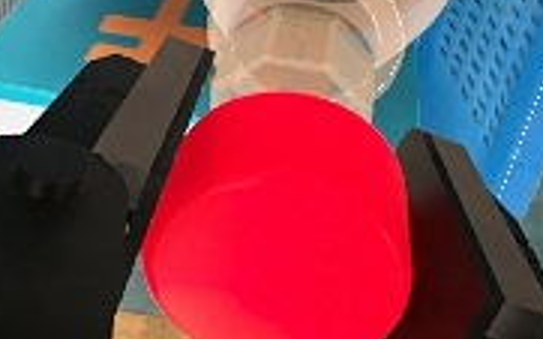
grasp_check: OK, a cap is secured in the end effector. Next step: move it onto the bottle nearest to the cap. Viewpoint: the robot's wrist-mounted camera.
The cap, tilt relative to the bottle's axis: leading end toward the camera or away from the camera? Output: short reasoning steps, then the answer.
Leading end at [287, 185]
10 mm back along its center line: [278, 240]
If it were straight, that would be at [276, 246]
The difference has a component of 6.3 px toward the camera
At about 5.83 px/mm, that's 6.3 / 5.83 = 1.1 mm
Its rear end leans asin(1.1 / 10) = 6° that way, so its leading end points away from the camera
Answer: away
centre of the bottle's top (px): [287, 124]
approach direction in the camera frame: [0.15, -0.55, 0.82]
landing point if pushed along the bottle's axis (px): [297, 128]
